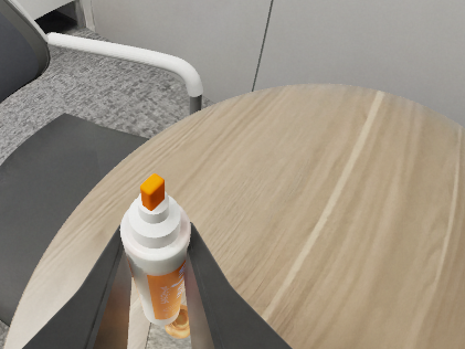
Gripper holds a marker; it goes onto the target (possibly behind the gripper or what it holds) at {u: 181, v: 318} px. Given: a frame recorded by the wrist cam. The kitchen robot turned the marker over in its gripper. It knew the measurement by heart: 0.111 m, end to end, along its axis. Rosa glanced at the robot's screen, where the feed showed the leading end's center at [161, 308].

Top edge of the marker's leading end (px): [161, 291]
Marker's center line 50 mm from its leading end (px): [159, 278]
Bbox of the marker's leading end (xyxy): [143, 291, 179, 325]
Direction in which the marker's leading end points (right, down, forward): [0.00, 0.58, 0.81]
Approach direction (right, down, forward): [0.01, 0.56, 0.83]
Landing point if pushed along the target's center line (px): [162, 312]
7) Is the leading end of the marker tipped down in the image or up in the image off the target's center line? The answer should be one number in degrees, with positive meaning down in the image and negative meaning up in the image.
2
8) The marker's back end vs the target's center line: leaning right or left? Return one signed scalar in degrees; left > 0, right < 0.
0
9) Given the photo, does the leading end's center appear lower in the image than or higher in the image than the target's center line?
Higher
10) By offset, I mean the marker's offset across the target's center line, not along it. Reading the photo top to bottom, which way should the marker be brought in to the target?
Toward the bottom
